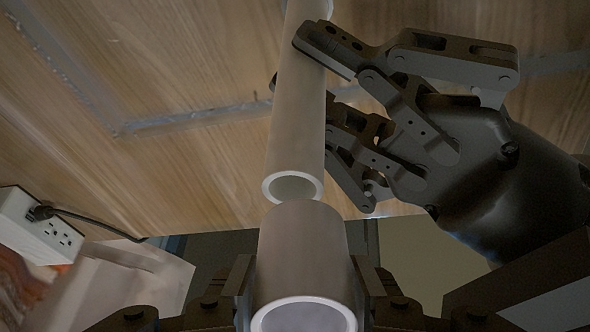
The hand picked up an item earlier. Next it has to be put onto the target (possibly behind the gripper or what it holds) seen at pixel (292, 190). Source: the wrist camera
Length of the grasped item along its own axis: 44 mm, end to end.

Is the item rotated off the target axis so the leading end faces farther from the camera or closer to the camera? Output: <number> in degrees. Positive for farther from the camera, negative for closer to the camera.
15
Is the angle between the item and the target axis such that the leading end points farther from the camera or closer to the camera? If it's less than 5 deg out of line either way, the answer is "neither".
Farther
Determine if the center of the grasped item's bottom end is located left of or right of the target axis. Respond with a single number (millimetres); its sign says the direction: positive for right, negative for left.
5
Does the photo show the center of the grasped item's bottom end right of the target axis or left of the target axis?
Right
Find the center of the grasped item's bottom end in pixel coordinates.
(302, 230)
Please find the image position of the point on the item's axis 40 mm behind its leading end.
(303, 319)
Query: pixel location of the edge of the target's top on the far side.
(291, 208)
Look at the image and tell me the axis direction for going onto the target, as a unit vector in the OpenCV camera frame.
[0.06, -0.78, 0.63]
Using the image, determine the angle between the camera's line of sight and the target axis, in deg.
55 deg
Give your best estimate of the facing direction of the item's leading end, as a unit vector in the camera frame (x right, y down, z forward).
[0.00, -0.58, 0.81]
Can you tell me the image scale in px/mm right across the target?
2.3
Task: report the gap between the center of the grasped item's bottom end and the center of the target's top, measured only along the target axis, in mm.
19 mm
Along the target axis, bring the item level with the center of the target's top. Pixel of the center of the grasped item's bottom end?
(304, 191)
